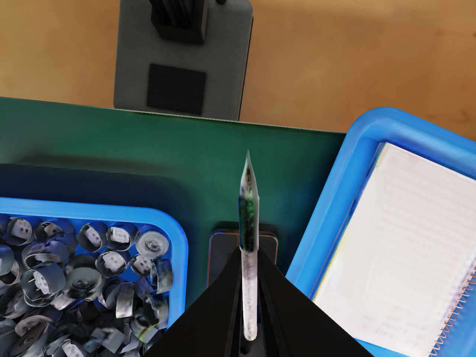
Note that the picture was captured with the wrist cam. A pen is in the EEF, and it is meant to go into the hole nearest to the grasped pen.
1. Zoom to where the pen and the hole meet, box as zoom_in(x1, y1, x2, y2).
zoom_in(190, 257, 290, 357)
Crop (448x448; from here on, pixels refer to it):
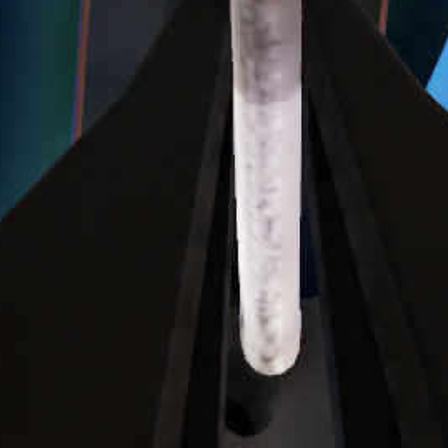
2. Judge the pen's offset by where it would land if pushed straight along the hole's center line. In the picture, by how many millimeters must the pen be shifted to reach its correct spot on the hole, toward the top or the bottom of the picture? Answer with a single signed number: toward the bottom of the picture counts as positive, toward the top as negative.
+3.5 mm
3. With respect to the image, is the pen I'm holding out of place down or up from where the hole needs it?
up
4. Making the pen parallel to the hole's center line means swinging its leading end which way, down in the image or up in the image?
up
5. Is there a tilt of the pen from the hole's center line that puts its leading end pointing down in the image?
yes
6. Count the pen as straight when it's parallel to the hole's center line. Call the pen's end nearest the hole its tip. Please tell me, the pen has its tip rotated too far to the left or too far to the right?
Too far to the right.
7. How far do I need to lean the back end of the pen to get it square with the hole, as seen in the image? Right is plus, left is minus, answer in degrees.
7°
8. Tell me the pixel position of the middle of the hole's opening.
(245,389)
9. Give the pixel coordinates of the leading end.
(270,345)
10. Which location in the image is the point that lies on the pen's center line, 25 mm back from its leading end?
(269,249)
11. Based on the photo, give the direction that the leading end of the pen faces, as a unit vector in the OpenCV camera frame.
[0.03, 0.90, 0.44]
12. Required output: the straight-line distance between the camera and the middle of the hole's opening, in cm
18.2 cm
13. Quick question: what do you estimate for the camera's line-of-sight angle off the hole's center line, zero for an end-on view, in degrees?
13
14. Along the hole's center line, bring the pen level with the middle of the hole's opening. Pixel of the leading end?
(262,362)
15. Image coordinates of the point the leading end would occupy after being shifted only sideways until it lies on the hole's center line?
(252,374)
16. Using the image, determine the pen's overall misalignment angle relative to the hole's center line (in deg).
14
